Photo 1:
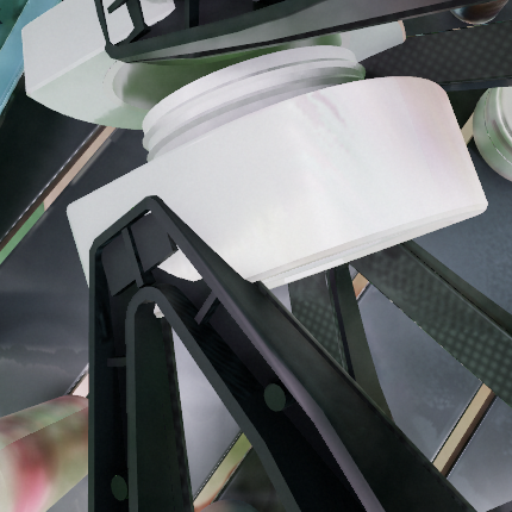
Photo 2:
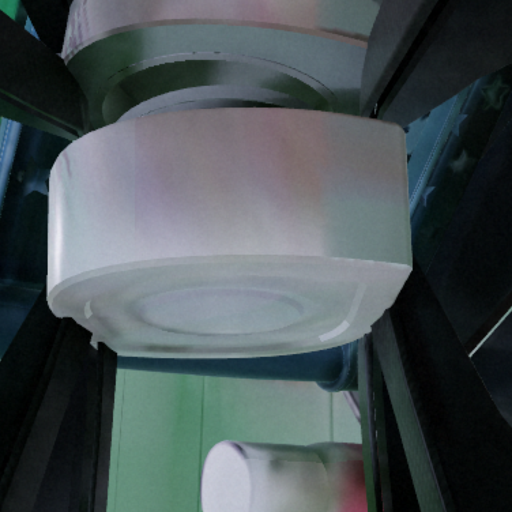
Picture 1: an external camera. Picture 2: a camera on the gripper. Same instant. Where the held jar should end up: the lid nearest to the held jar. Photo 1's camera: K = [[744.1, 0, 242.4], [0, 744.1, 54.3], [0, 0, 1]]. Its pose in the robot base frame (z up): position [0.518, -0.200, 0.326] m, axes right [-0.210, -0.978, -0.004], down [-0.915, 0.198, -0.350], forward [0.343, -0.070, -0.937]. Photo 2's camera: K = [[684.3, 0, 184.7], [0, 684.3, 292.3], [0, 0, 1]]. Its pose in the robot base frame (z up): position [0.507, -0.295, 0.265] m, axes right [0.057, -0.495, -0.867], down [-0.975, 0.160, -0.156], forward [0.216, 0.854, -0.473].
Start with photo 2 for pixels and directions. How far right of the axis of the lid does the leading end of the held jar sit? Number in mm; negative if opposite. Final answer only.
+0.6

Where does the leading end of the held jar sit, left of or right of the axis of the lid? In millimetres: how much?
0.6 mm right
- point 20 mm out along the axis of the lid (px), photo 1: (255, 188)

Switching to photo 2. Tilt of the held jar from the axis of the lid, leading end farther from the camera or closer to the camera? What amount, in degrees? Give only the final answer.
4 degrees farther

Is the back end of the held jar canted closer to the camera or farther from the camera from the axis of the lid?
closer
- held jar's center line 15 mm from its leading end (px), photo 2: (220, 238)
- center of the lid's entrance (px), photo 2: (217, 126)
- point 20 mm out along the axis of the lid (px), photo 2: (208, 242)
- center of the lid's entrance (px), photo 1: (229, 70)
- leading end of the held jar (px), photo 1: (250, 95)
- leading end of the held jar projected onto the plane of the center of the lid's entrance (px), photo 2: (221, 119)
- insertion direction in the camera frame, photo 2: [0.09, -0.97, 0.23]
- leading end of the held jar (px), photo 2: (219, 150)
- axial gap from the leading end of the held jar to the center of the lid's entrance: 5.3 mm
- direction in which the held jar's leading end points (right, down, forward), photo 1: [-0.31, -0.89, 0.32]

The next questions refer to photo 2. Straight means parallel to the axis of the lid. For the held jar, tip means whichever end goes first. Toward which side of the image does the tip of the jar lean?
Left

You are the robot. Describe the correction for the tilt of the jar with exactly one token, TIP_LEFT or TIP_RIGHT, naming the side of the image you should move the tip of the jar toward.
TIP_RIGHT
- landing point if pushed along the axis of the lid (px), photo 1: (243, 65)

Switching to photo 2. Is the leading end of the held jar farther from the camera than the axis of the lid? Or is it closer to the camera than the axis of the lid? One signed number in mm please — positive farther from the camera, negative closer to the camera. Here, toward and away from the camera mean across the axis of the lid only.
-2.4

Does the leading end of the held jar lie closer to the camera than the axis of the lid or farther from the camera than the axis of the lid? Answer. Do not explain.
closer

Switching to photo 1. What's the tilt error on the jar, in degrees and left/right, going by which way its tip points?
6° left

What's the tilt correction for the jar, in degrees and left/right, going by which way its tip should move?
6° right
